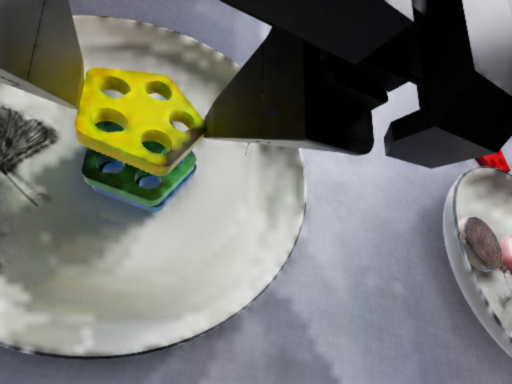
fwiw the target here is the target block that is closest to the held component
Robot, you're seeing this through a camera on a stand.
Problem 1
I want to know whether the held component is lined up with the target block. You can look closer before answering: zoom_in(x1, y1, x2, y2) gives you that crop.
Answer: zoom_in(0, 20, 240, 260)
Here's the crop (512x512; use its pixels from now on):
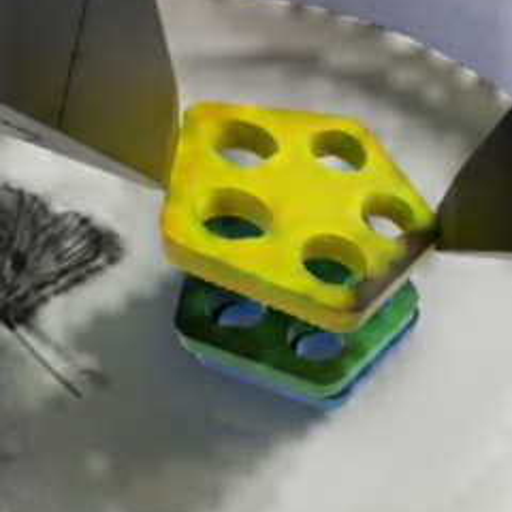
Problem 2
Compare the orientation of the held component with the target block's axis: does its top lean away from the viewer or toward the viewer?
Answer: away
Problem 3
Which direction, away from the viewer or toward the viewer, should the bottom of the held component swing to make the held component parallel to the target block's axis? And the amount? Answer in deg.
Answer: away, 3°
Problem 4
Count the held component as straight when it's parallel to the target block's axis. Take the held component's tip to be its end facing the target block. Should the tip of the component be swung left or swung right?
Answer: It should be swung right.
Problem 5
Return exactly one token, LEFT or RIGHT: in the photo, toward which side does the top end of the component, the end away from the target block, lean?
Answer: RIGHT
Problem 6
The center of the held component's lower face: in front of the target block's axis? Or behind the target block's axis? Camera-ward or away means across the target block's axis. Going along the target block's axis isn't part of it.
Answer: behind
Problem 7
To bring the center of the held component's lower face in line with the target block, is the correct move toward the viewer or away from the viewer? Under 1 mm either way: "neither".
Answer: toward
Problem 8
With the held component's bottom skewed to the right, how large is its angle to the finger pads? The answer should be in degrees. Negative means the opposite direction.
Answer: 0
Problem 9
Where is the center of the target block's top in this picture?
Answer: (301, 279)
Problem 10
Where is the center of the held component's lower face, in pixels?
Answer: (304, 220)
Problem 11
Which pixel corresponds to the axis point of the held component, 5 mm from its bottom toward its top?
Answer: (308, 205)
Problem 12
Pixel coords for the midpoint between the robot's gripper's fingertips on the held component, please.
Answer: (310, 206)
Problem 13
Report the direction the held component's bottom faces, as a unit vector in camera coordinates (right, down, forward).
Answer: [-0.47, 0.45, 0.75]
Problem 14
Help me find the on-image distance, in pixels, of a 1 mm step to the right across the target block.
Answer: 4.6
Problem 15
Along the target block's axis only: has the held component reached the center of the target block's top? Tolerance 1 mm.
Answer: no
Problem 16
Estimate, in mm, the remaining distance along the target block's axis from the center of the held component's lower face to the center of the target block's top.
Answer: 18 mm
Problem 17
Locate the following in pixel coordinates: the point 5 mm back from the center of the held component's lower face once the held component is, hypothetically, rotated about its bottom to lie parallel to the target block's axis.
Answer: (305, 205)
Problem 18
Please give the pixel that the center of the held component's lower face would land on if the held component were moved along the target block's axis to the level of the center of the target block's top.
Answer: (304, 268)
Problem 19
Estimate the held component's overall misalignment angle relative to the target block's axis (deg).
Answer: 8°
